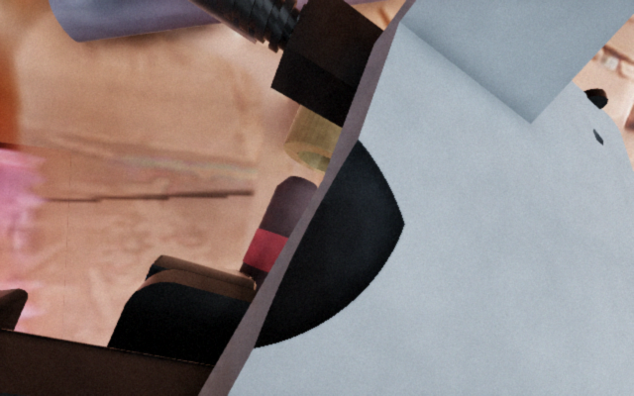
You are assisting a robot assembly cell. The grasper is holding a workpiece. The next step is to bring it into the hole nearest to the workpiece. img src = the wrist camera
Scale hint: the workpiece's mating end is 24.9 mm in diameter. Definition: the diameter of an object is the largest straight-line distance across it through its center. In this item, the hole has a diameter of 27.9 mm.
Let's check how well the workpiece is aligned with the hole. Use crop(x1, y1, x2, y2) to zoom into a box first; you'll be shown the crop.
crop(230, 120, 400, 290)
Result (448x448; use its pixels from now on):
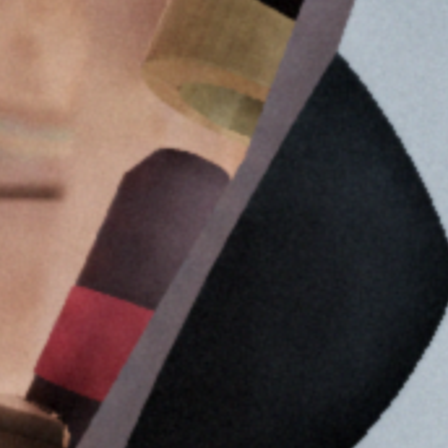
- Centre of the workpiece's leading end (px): [192, 165]
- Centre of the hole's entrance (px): [242, 116]
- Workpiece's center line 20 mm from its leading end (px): [157, 258]
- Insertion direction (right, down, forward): [0.37, -0.92, 0.14]
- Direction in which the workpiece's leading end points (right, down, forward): [0.32, -0.92, 0.23]
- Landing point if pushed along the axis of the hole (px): [216, 108]
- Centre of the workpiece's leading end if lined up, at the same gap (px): [219, 174]
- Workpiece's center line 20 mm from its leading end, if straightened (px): [154, 258]
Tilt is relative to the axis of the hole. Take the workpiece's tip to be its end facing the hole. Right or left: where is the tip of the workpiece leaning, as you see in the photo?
left
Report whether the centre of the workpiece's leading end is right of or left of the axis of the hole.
Left
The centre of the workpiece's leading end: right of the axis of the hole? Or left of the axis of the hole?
Left
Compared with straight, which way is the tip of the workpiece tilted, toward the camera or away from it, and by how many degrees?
Away from the camera, 5°
